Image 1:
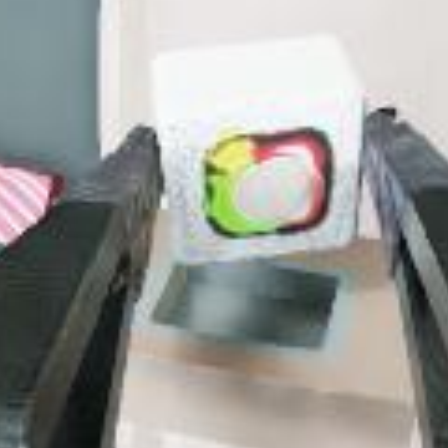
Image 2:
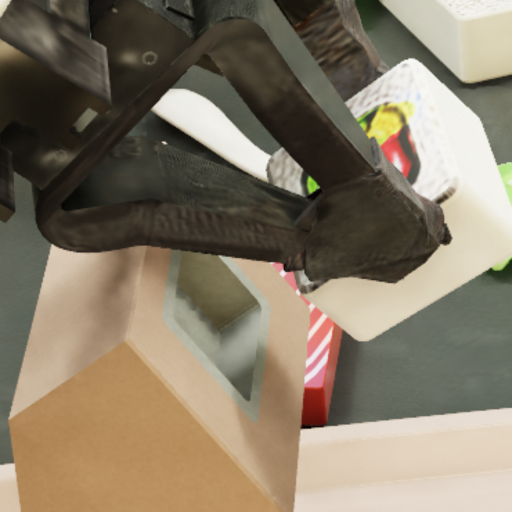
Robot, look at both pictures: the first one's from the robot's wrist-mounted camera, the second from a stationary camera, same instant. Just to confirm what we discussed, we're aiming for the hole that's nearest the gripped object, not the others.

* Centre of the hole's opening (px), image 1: (246, 299)
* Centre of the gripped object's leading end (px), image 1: (259, 227)
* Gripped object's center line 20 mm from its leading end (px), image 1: (258, 149)
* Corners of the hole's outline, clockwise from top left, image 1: (180, 251), (340, 275), (321, 352), (147, 321)
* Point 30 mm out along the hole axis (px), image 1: (241, 198)
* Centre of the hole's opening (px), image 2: (218, 310)
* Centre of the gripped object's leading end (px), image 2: (309, 254)
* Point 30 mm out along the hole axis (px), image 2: (340, 228)
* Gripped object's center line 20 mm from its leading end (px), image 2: (393, 199)
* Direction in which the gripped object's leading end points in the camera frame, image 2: [-0.79, 0.52, 0.31]
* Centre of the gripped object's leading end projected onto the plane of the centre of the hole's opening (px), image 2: (214, 318)
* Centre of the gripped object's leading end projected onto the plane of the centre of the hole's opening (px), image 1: (261, 303)

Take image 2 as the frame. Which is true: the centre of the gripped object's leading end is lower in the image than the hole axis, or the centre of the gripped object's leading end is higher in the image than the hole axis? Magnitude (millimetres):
1 mm lower

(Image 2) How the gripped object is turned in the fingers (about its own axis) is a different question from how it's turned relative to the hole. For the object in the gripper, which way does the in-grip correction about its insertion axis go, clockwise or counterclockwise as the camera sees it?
clockwise

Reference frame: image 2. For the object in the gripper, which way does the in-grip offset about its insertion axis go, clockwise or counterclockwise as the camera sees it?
counterclockwise

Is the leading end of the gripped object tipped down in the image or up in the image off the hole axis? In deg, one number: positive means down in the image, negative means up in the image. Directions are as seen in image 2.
-1

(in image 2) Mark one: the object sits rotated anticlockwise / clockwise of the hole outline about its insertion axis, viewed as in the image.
anticlockwise

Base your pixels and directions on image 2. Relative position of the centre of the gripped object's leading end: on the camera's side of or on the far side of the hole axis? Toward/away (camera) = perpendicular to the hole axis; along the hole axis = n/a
Camera's side
